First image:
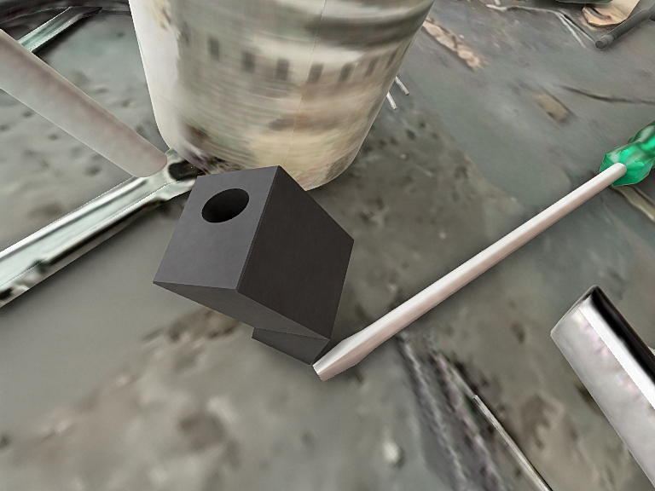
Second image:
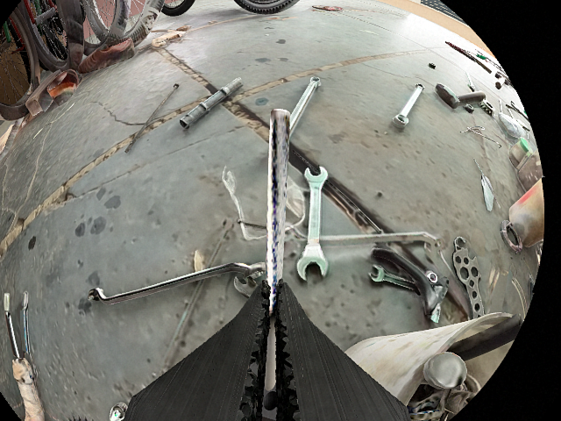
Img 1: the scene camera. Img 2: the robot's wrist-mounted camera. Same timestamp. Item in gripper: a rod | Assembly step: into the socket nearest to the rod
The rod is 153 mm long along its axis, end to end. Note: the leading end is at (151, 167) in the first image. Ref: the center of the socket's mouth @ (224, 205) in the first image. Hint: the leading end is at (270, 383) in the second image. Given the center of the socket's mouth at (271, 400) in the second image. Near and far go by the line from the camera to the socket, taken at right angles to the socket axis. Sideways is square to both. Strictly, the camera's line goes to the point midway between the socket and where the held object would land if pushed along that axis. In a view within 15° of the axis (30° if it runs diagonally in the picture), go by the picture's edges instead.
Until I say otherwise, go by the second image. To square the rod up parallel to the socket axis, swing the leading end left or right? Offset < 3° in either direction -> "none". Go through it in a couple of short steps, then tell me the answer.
Leading end at (270, 383)
50 mm back along its center line: (272, 336)
If it were straight, that would be at (270, 336)
The difference has a component of 1.2 px right
At about 1.96 px/mm, that's 1.2 / 1.96 = 0.6 mm
Its back end leans asin(0.6 / 50) = 1° that way, so its leading end points left
=> none
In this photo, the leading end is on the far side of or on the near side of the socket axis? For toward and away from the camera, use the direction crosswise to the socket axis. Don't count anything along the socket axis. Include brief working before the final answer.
The second image: leading end at (270, 383), socket at (271, 400)
The first image: leading end at (151, 167), socket at (224, 205)
Let g be the gap along the axis, d the offset away from the second image's camera, and s the offset to the right in the second image
s ≈ -0.8 mm
In the second image it looks 12.1 mm out along the axis: 0.43 g + 0.9 d = 12.1
In the first image it looks 18.3 mm out along the axis: 0.82 g + 0.4 d + 0.41 s = 18.3
Solving: g = 21.1 mm, d = 3.4 mm
=> Far side
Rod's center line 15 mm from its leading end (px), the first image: (91, 124)
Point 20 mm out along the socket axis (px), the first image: (165, 162)
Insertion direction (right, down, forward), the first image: [0.49, 0.43, 0.76]
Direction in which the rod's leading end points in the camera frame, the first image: [0.49, 0.44, 0.75]
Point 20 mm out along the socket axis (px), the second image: (271, 388)
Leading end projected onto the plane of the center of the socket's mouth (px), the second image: (270, 396)
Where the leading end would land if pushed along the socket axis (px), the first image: (214, 211)
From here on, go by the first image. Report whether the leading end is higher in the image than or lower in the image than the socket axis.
Lower
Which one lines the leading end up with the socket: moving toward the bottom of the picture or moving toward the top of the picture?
Up
